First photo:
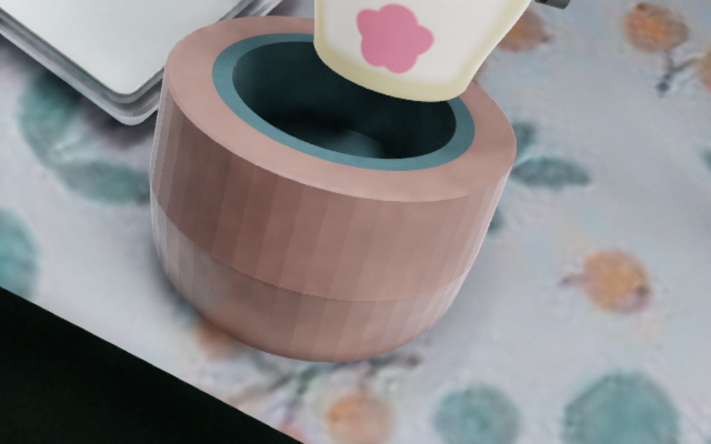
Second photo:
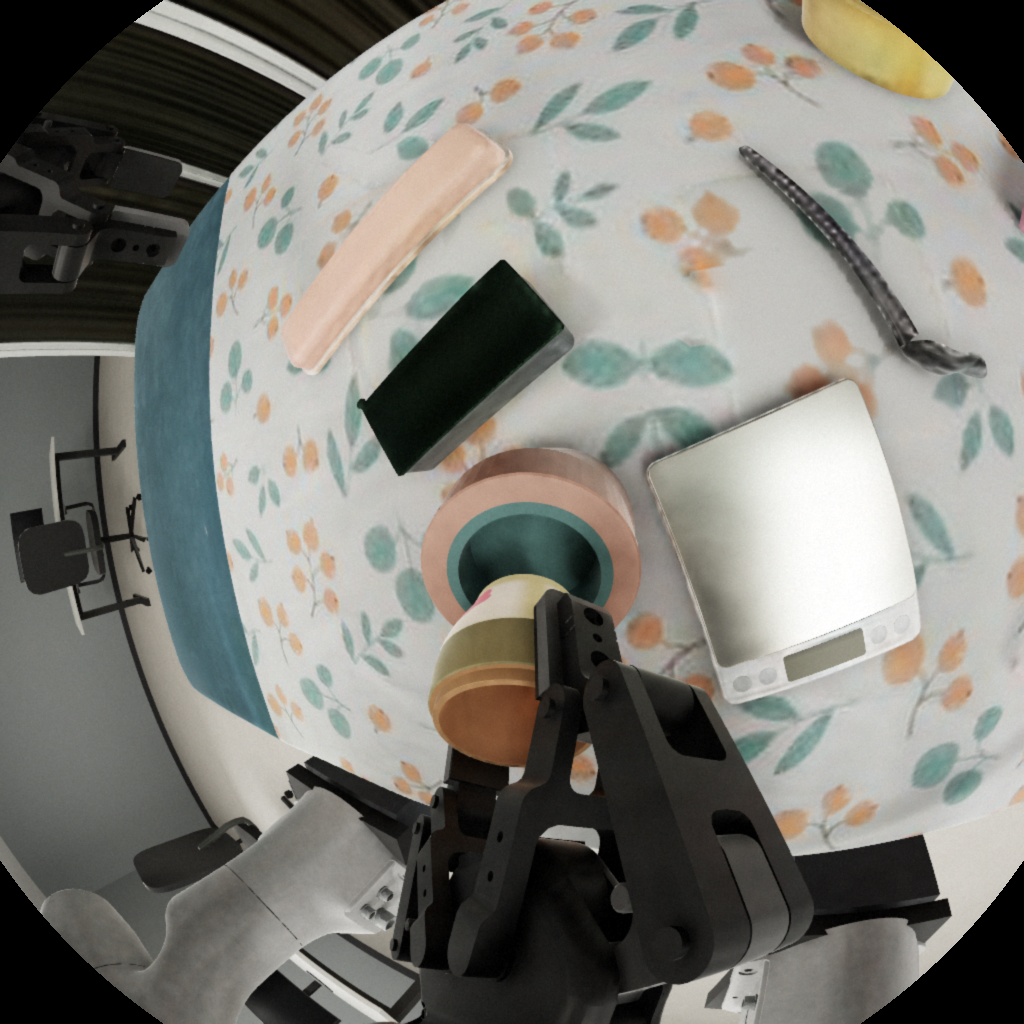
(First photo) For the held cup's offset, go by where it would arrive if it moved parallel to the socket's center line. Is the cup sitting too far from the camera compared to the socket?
Yes
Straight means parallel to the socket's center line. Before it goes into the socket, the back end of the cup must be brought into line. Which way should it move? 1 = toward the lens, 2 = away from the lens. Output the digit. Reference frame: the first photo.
1
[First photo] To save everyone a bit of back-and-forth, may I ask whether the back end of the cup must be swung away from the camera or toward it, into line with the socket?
Toward
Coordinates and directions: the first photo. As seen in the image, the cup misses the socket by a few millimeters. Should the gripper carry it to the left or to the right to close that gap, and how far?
To the left, 8.7 mm
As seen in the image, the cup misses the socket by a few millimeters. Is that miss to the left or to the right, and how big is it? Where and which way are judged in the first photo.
To the right, 8.7 mm
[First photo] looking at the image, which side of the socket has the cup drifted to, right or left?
right
